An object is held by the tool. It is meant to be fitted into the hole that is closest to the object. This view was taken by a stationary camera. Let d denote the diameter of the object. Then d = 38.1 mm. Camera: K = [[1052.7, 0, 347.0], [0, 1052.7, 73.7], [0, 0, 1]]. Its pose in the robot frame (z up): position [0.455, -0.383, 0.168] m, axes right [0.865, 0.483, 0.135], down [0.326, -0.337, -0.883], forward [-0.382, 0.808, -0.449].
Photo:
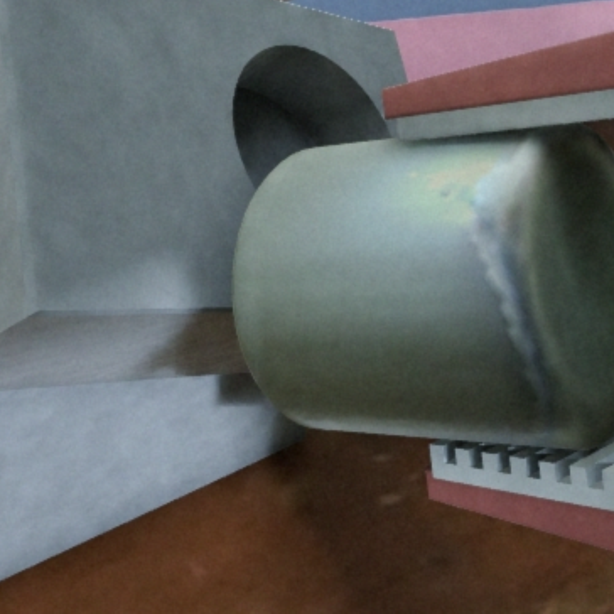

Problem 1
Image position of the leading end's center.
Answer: (319, 284)
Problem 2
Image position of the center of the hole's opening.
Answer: (322, 147)
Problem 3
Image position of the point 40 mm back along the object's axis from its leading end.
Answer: (586, 279)
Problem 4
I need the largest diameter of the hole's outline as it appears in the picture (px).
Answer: 229 px
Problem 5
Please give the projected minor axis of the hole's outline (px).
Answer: 146 px
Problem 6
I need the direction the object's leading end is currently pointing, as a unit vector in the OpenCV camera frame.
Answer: [-0.80, 0.13, 0.59]
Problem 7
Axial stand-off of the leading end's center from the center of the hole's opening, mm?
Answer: 11 mm
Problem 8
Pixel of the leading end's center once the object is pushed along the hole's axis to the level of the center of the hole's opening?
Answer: (268, 308)
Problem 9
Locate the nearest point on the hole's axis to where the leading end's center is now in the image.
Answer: (368, 121)
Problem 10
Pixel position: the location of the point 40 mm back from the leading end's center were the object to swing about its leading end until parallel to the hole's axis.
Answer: (548, 179)
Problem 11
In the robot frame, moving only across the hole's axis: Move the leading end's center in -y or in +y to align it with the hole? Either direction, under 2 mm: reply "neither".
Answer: +y
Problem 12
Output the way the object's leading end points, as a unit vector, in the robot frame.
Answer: [-0.87, 0.04, -0.49]
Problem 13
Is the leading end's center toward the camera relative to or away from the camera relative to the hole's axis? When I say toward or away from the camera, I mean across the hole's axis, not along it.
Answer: Toward
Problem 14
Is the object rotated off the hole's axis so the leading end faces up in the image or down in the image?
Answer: Up
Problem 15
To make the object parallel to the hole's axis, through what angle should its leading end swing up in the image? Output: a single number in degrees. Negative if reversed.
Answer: -18
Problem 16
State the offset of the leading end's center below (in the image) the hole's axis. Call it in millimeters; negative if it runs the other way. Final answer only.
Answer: 18
